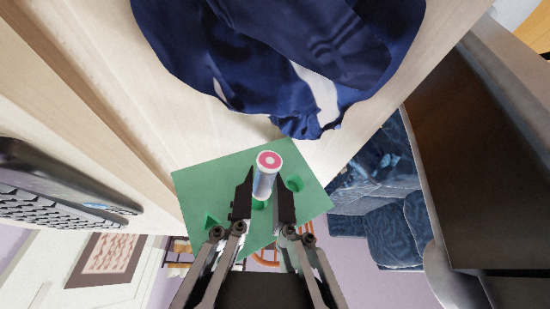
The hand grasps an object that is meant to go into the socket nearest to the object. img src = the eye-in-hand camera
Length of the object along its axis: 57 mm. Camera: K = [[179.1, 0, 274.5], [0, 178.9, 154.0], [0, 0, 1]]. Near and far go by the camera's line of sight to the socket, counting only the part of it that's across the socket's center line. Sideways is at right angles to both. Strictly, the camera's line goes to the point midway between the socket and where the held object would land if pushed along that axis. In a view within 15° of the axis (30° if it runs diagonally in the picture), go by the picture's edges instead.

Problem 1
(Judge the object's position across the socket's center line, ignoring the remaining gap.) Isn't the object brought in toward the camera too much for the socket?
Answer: No
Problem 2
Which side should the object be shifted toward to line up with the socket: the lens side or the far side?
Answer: the lens side
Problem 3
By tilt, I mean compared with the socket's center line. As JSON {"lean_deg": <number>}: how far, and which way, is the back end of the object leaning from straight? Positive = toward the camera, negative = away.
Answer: {"lean_deg": -7}
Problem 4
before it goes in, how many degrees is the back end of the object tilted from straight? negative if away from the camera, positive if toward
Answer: -7°
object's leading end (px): (260, 192)
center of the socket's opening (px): (257, 200)
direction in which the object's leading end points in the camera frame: [-0.22, 0.62, 0.75]
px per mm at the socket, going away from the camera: 0.9
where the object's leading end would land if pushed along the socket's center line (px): (257, 197)
